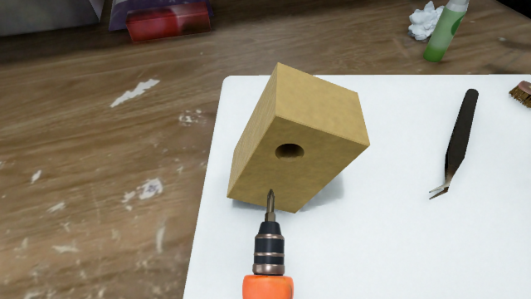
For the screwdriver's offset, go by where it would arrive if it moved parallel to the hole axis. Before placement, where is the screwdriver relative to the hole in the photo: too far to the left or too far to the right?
It's too far to the left.

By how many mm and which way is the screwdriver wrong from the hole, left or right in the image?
7.0 mm left

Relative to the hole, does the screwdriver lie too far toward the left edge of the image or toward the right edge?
It lies too far toward the left edge.

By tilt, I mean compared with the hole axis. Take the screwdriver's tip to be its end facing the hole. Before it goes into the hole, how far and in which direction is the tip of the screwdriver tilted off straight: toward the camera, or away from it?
17° toward the camera

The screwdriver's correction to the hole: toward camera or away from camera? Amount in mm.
Toward camera, 6.7 mm.

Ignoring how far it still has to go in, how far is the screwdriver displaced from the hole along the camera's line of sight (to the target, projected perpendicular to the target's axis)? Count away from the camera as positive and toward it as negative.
+6.7 mm

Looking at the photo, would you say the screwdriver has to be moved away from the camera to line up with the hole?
No
